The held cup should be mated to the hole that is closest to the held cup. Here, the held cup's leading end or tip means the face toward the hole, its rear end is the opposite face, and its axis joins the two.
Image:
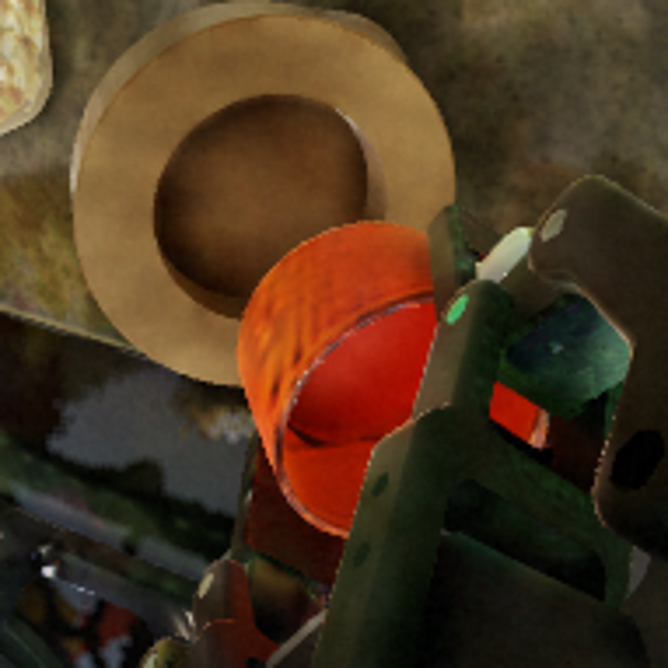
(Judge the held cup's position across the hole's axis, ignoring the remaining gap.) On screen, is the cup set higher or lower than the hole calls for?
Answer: lower
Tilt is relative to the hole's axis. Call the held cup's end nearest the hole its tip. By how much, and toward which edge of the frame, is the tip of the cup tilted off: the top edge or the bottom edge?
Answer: 4° toward the top edge
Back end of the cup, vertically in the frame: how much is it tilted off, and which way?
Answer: 4°, down
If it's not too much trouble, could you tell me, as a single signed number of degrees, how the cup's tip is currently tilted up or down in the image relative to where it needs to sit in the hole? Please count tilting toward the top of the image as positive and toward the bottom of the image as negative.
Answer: +4°
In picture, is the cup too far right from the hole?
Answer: Yes
